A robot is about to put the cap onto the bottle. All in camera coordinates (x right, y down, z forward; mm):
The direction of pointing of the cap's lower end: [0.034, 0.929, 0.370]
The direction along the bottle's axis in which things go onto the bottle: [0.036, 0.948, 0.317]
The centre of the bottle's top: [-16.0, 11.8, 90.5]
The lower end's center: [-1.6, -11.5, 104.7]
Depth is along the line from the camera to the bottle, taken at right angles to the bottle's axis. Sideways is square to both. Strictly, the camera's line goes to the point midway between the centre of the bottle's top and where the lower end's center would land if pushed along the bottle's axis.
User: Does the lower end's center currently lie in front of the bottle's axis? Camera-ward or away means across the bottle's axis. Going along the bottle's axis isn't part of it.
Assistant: no

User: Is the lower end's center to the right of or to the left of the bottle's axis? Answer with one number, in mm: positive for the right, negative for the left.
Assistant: 17.1

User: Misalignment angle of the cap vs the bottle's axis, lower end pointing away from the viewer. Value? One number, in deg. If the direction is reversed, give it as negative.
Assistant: 3
